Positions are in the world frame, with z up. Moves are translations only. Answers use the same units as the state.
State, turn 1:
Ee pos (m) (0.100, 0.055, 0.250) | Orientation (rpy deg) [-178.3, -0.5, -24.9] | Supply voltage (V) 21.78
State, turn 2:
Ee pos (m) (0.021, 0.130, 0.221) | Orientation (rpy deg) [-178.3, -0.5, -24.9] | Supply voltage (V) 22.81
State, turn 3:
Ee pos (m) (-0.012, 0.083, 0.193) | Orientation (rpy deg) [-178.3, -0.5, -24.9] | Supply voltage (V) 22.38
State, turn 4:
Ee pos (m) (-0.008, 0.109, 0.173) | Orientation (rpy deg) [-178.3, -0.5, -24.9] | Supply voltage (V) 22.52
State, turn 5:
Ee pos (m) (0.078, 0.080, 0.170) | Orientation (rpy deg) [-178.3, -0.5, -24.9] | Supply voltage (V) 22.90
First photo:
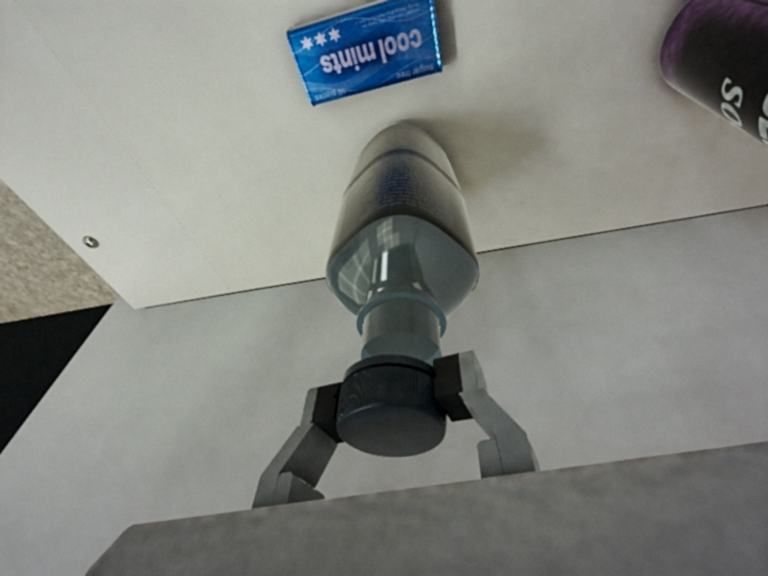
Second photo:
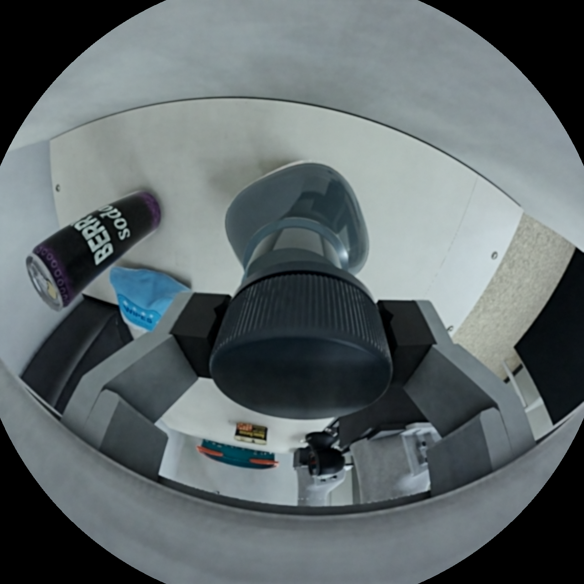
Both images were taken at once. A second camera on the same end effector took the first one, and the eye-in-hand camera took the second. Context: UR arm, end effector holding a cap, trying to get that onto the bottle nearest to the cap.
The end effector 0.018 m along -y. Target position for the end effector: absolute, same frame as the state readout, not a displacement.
(0.078, 0.062, 0.170)
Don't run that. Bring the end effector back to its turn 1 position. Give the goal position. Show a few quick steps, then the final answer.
Now at (0.078, 0.080, 0.170)
Move by (0.022, -0.025, 0.080)
x: 0.078 + 0.022 = 0.100
y: 0.080 - 0.025 = 0.055
z: 0.170 + 0.080 = 0.250
Final answer: (0.100, 0.055, 0.250)
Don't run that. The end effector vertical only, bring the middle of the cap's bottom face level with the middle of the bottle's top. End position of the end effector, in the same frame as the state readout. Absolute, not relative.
(0.078, 0.080, 0.158)
